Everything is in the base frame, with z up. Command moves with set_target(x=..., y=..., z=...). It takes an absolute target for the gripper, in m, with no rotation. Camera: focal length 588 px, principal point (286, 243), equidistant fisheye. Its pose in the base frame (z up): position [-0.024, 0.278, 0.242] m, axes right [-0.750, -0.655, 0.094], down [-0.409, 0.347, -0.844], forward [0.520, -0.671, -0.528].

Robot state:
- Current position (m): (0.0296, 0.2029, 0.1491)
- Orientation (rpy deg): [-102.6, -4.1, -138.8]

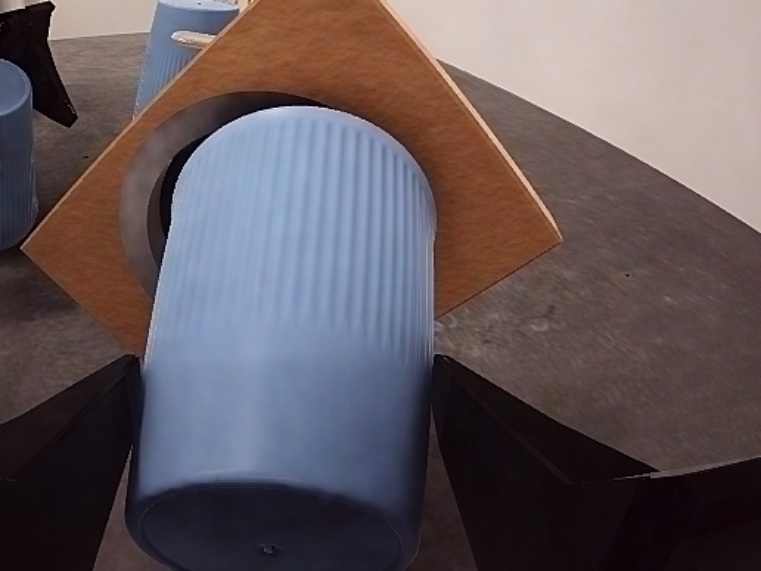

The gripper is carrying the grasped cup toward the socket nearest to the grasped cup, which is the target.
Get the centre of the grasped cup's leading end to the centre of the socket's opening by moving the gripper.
set_target(x=0.0444, y=0.2025, z=0.1352)
